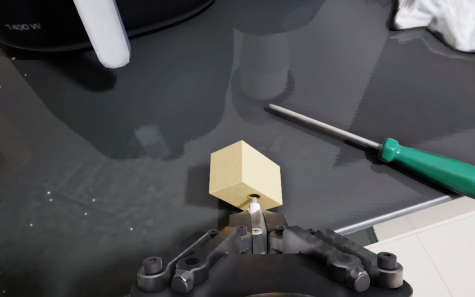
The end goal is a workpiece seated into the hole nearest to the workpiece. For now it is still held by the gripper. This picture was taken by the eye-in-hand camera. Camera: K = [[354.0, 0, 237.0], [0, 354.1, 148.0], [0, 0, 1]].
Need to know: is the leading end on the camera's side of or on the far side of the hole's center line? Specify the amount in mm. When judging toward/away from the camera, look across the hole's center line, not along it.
Far side, 0.7 mm

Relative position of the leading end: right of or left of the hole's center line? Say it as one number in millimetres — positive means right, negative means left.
-0.1

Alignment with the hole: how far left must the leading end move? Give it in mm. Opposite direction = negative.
-0.1

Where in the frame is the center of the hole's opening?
[254, 196]

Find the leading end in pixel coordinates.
[253, 198]

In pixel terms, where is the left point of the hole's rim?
[247, 196]

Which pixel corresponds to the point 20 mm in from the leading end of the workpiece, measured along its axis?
[255, 226]

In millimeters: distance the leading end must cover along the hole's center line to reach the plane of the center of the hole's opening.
0.6 mm

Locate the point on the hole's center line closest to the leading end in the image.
[254, 197]

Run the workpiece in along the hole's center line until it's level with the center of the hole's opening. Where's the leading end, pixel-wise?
[253, 197]

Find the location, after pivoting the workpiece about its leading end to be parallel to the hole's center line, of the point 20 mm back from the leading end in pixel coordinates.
[254, 227]

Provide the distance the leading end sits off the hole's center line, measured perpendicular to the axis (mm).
0.7 mm
